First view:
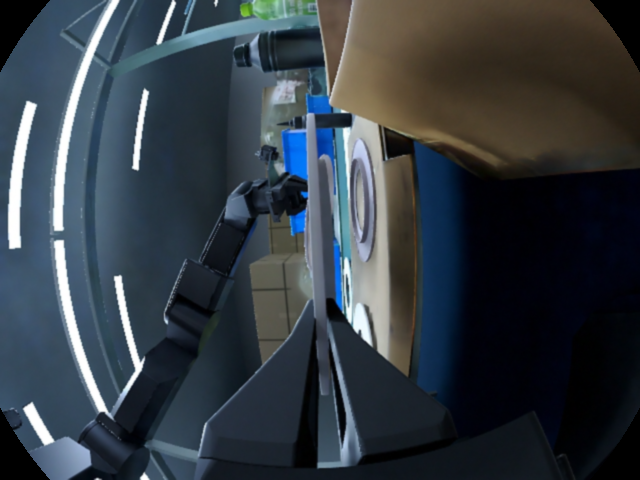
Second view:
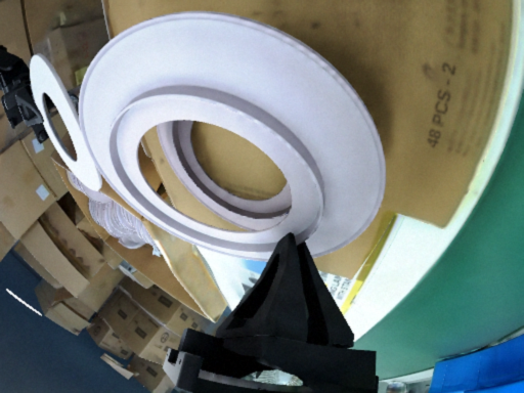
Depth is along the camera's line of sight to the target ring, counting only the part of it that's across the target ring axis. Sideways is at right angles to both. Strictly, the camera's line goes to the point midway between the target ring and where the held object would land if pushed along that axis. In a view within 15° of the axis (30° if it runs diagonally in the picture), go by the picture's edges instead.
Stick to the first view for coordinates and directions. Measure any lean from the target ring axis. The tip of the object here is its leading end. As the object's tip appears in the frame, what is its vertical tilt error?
Tip tilted down

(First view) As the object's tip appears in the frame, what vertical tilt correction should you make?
Tip tilted up

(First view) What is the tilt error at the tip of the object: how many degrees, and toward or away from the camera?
12° toward the camera

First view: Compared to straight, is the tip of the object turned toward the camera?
Yes

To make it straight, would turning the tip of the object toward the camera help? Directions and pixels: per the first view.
No

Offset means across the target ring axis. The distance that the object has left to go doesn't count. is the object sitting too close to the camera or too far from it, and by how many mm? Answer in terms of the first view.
too far from the camera, 20.2 mm

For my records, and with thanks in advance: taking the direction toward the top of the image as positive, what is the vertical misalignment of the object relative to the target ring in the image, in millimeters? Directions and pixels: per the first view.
-19.9 mm
